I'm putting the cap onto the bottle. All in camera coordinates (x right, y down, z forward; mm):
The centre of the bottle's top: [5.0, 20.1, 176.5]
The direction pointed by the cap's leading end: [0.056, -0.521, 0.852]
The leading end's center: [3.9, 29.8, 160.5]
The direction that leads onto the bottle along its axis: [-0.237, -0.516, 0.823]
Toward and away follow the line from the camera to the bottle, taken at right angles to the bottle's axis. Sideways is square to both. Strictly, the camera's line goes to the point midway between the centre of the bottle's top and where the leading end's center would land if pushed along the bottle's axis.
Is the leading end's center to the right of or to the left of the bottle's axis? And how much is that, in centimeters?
left, 0.5 cm
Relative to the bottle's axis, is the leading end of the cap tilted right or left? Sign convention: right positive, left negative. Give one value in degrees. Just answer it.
16
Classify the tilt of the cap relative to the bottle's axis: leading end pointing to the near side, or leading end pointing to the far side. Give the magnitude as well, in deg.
far side, 6°
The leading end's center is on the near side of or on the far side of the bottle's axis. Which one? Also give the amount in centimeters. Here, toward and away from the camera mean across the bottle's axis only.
near side, 0.2 cm
